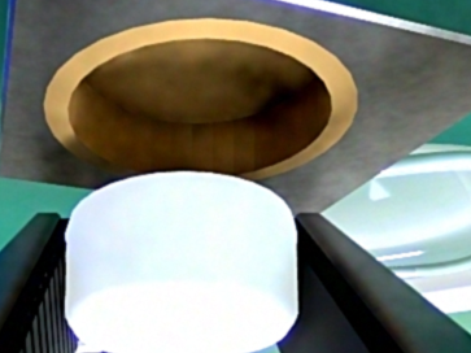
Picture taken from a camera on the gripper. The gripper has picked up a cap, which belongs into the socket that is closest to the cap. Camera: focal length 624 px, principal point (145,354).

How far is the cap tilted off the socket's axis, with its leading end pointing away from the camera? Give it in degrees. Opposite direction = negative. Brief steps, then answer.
If it were straight, the cap would be seen about 70° from end-on
It's seen about 64° from end-on
Its tail end leans 70 - 64 = 6° towards the camera, so its leading end points away from the camera
=> 6

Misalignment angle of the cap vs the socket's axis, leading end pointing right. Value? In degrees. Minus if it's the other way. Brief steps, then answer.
Leading end at (179,231)
10 mm back along its center line: (180,290)
If it were straight, that would be at (178,292)
The difference has a component of 1.7 px right
At about 6.43 px/mm, that's 1.7 / 6.43 = 0.3 mm
Its tail end leans asin(0.3 / 10) = 2° that way, so its leading end points left
=> -2

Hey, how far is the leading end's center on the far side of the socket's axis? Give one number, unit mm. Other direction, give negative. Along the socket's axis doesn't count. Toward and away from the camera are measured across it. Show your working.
Leading end at (179,231), socket at (197,122)
Gap along the axis ≈ 11.8 mm
Pushed straight in, it lands at (181,161)
Its miss has a component of 38.3 px away from the camera
Scale that way ≈ 3.21 px/mm
Offset = 38.3 / 3.21 = 11.9 mm
=> 11.9
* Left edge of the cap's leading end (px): (68,233)
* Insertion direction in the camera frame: [0.03, -0.99, 0.15]
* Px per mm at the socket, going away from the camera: 3.7
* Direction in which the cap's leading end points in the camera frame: [0.01, -0.97, 0.26]
